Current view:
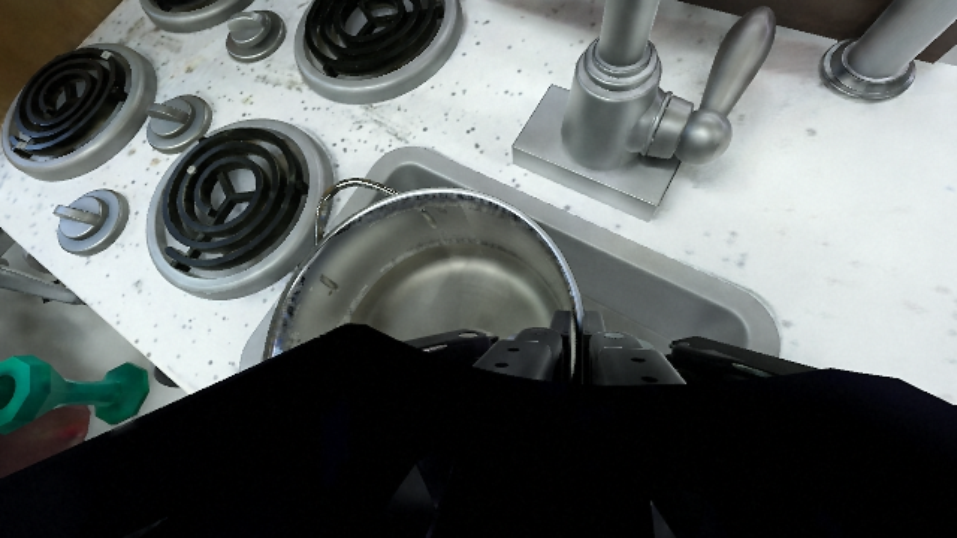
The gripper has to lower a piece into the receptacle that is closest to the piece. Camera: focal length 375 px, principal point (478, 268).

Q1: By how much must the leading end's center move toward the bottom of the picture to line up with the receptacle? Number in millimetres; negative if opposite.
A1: -6

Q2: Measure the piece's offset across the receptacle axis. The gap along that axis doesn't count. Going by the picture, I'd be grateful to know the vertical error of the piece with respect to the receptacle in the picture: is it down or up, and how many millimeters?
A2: Down, 6 mm

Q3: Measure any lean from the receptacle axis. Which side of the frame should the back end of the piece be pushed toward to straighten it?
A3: Right

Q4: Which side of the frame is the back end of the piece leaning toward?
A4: Left

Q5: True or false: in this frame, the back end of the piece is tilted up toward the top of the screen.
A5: True
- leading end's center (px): (457, 357)
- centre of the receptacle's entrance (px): (483, 347)
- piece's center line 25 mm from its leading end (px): (442, 348)
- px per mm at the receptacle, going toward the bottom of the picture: 1.9

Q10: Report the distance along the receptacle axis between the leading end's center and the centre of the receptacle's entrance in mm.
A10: Unclear from nearly end-on: roughly 0 to 13 mm. A look from the side would help.
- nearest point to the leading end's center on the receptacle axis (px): (482, 346)
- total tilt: 6.5°
